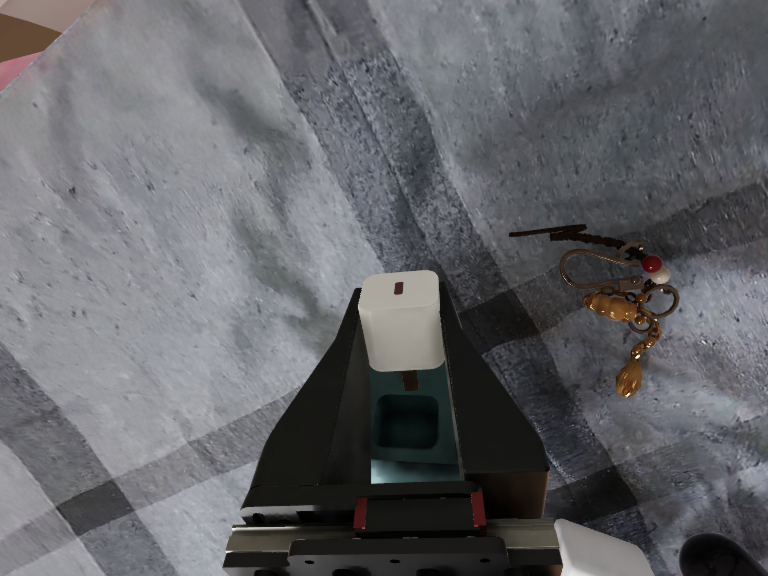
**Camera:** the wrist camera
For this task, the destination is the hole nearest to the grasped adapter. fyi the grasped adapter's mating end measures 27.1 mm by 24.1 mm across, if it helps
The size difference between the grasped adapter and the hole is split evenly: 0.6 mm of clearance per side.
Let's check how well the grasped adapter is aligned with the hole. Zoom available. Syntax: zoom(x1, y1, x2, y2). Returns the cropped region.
zoom(280, 220, 570, 510)
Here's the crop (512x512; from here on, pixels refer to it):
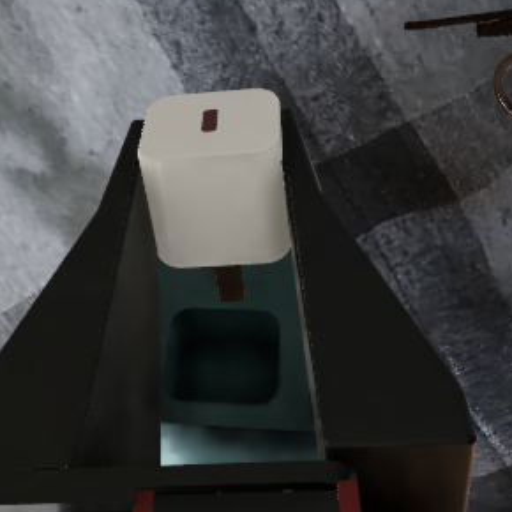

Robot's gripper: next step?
Tilt the grasped adapter's rear end 14 deg toward the camera, pivoting on its leading end. Turn it 4 deg clockwise, as seen from its rear end. Shift the grasped adapter 6 mm left and 7 mm toward the camera. Then guide it straight in.

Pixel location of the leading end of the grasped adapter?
(232, 280)

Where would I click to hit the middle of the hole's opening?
(222, 353)

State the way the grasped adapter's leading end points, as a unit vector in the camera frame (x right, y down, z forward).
[0.14, 0.85, 0.51]

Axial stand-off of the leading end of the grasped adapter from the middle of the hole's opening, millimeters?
20 mm

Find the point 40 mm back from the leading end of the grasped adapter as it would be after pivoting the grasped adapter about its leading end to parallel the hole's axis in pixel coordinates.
(213, 170)

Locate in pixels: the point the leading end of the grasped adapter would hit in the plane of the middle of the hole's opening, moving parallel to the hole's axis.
(240, 324)
